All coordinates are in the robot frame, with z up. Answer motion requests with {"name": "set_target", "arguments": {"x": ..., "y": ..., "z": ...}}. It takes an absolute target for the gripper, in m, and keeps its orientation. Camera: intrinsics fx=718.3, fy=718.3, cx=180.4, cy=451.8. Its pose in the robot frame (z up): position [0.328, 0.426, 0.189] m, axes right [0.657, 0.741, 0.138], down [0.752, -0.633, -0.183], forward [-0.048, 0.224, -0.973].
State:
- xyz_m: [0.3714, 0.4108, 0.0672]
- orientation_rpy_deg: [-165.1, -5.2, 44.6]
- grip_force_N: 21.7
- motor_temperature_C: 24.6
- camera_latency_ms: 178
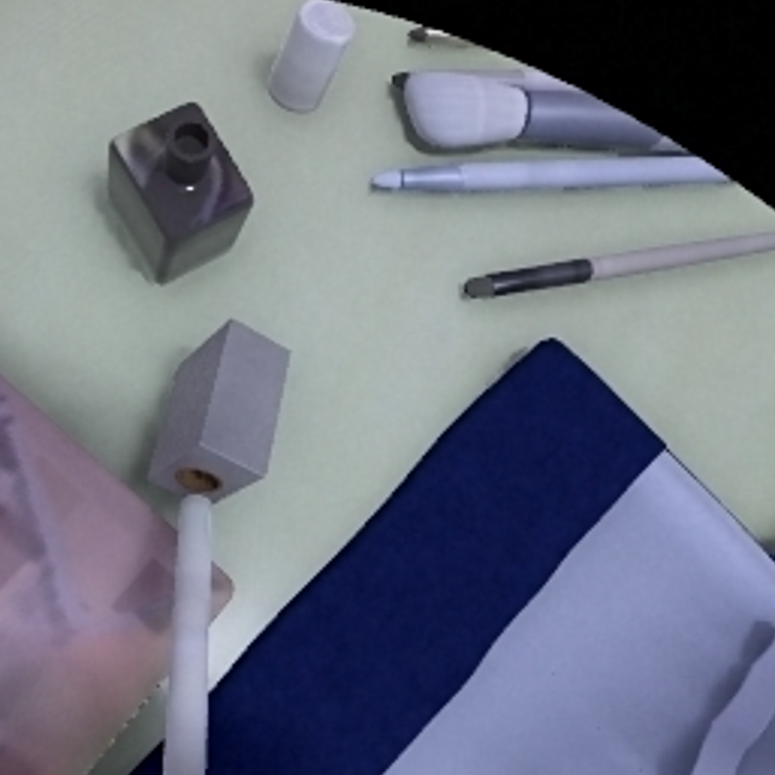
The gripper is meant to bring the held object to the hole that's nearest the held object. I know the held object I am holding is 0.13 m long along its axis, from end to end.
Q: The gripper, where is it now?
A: [0.3714, 0.4108, 0.0672]
